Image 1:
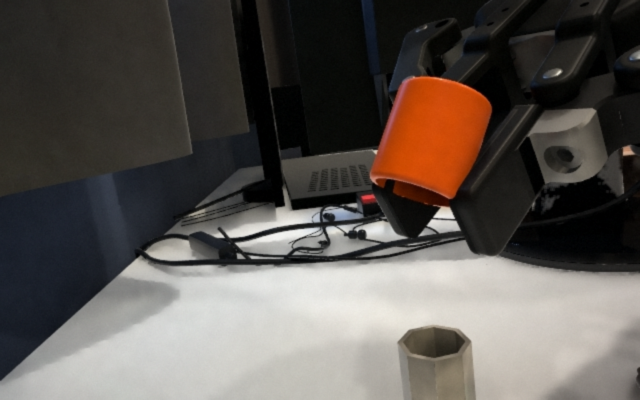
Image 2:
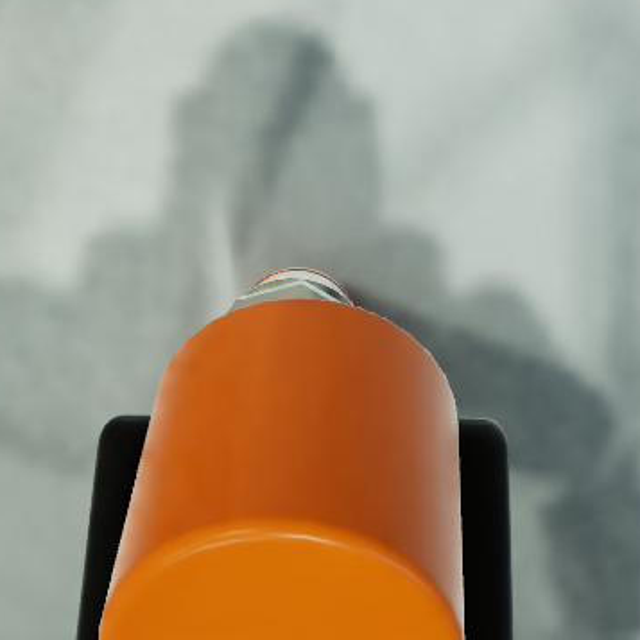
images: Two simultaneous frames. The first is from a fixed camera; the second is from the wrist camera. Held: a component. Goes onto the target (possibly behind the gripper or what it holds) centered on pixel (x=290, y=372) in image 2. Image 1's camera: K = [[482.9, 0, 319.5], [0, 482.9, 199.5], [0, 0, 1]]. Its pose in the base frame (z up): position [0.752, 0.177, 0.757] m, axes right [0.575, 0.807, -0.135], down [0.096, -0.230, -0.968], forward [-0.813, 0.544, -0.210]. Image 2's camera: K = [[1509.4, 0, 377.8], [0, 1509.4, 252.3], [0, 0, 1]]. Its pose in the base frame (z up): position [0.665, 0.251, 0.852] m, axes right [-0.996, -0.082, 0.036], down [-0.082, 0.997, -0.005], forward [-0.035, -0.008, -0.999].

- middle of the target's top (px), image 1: [433, 341]
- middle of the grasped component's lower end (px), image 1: [414, 192]
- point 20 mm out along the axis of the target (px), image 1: [426, 271]
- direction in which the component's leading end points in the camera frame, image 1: [-0.33, 0.94, -0.11]
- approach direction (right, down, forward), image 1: [0.13, 0.97, 0.21]
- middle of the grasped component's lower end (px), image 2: [306, 417]
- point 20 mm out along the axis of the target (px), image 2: [285, 388]
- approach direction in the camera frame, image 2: [-0.04, 0.01, 1.00]
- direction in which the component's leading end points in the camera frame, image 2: [0.03, -0.53, 0.85]
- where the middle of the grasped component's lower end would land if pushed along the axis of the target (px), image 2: [311, 378]
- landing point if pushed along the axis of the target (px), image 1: [428, 338]
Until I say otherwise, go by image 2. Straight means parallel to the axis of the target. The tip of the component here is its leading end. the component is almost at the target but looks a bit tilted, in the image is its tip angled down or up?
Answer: its tip is angled up.
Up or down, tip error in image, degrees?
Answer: Up 32.4°
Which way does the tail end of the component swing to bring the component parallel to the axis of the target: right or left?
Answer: right
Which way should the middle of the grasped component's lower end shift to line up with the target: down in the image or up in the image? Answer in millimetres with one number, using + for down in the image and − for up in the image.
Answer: -1
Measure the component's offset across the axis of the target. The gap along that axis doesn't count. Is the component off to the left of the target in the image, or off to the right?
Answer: It's off to the right.
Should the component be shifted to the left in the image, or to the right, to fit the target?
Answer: It should be shifted to the left.
